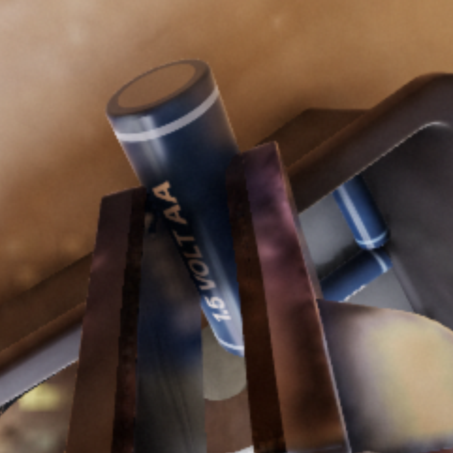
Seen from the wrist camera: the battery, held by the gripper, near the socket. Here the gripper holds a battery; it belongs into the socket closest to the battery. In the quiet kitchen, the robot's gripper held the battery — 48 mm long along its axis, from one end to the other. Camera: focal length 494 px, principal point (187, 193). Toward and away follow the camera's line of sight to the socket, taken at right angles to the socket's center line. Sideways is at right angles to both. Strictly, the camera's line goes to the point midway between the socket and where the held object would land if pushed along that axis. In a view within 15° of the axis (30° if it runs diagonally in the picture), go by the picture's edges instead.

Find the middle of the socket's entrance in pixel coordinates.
(222, 357)
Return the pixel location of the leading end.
(256, 326)
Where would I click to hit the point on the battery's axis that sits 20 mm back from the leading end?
(221, 244)
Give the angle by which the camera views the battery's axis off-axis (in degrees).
41°
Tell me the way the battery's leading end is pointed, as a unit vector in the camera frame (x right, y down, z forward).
[0.34, 0.77, 0.53]
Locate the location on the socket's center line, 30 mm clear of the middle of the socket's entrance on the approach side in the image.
(137, 258)
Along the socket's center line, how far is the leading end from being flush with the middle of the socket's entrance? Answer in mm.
3.4 mm
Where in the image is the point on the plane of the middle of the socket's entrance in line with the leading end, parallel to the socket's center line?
(263, 336)
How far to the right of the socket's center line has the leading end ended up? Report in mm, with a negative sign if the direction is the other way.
8.2
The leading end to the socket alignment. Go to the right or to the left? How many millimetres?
Left, 8.2 mm
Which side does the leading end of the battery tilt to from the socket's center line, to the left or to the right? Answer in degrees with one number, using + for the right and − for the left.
-9
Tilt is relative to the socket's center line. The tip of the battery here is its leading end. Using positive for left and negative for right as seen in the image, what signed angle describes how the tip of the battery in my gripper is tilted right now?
9°
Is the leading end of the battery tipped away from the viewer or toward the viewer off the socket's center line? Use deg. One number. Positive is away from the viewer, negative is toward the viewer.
-2
